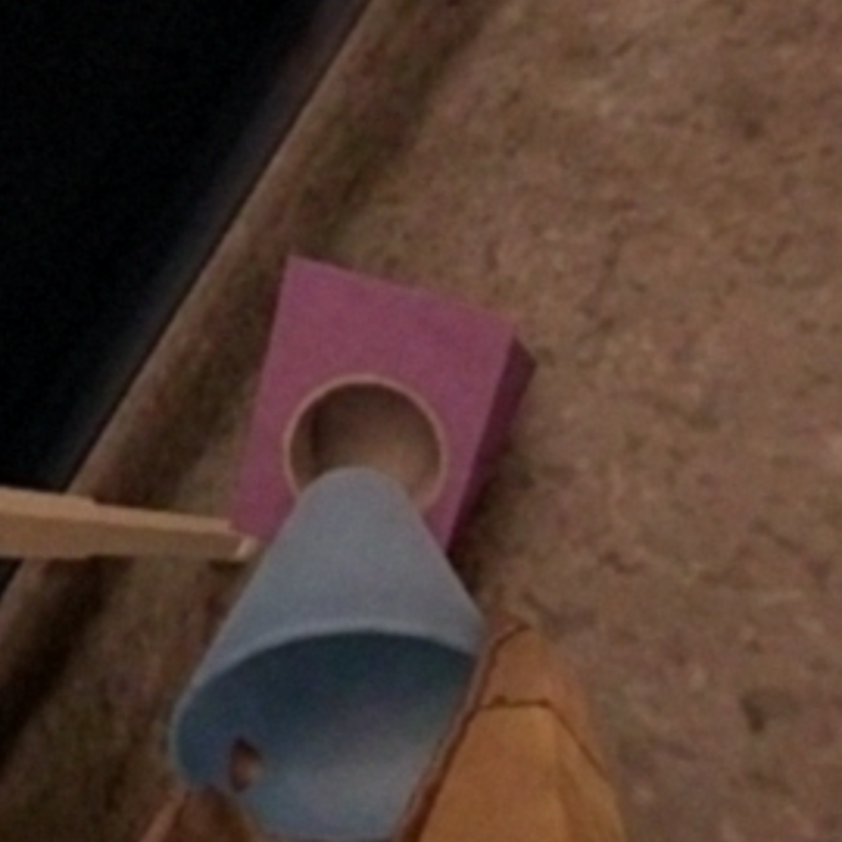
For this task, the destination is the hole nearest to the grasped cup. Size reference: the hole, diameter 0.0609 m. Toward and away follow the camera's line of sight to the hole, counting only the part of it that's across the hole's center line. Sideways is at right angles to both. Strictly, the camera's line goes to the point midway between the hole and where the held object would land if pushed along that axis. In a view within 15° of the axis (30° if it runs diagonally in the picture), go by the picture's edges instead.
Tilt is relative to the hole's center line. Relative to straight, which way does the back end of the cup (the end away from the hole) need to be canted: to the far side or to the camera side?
Camera side
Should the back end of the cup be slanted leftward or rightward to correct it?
It should be slanted leftward.
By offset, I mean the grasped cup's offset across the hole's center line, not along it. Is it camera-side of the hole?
No.
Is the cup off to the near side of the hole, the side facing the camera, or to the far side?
far
